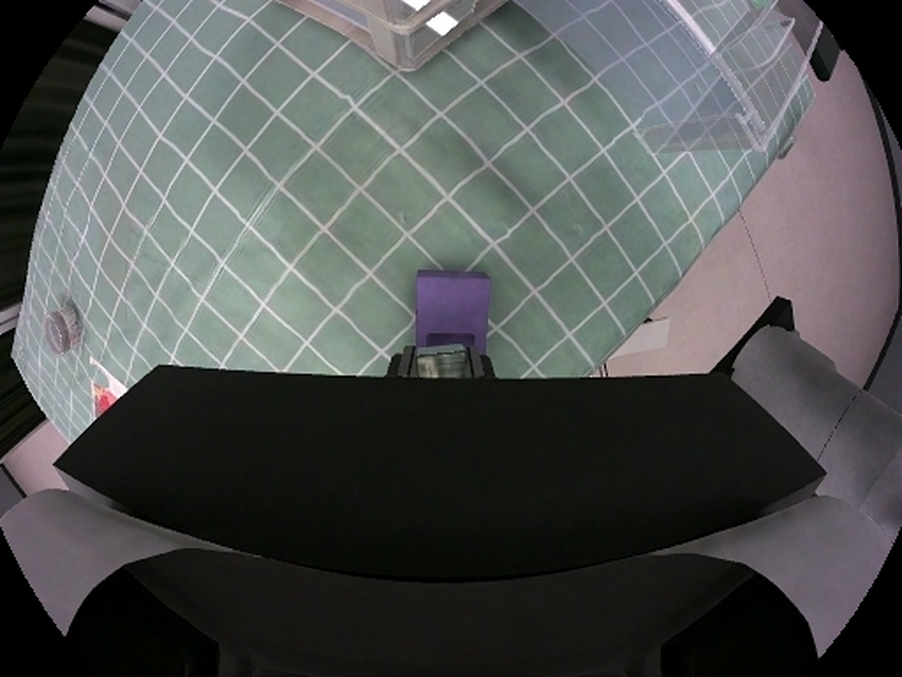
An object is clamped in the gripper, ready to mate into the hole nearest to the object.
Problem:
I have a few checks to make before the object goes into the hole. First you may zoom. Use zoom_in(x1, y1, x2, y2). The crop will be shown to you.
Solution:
zoom_in(350, 260, 530, 440)
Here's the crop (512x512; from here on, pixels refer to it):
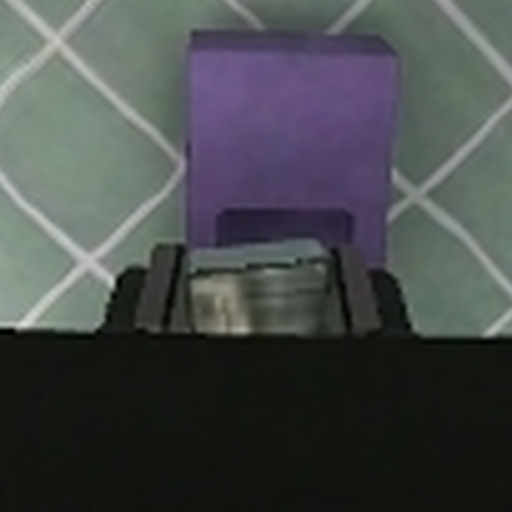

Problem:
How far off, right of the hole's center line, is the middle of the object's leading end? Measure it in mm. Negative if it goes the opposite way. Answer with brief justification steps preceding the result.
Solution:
Leading end at [258, 289], hole at [284, 256]
Gap along the axis ≈ 11.4 mm
Pushed straight in, it lands at [256, 269]
Its miss has a component of 29.1 px left
Scale that way ≈ 4.2 px/mm
Offset = 29.1 / 4.2 = 6.9 mm
Answer: -6.9

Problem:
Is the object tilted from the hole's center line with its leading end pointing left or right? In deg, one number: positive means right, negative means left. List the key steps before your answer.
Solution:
Leading end at [258, 289]
10 mm back along its center line: [260, 302]
If it were straight, that would be at [260, 307]
The difference has a component of 0.7 px right
At about 4.59 px/mm, that's 0.7 / 4.59 = 0.2 mm
Its rear end leans asin(0.2 / 10) = 1° that way, so its leading end points left
Answer: -1

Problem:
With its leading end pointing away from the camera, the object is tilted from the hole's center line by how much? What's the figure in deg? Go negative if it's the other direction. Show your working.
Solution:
If it were straight, the object would be seen about 25° from end-on
It's seen about 18° from end-on
Its rear end leans 25 - 18 = 7° toward the camera, so its leading end points away from the camera
Answer: 7

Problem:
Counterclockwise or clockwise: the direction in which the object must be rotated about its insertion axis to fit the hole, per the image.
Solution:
clockwise

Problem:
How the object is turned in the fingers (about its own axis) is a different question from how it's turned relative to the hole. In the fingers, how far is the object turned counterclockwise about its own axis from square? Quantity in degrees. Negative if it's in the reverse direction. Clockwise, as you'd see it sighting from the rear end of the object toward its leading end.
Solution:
6

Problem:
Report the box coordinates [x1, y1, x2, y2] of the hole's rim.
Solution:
[215, 208, 354, 301]

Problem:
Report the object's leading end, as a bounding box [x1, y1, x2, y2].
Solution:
[185, 235, 328, 340]

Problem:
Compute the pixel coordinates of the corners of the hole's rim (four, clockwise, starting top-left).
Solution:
[216, 208], [354, 210], [348, 301], [215, 300]

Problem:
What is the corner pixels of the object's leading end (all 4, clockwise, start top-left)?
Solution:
[185, 249], [321, 235], [328, 326], [197, 340]

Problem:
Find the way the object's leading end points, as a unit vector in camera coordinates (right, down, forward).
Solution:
[-0.07, -0.24, 0.97]
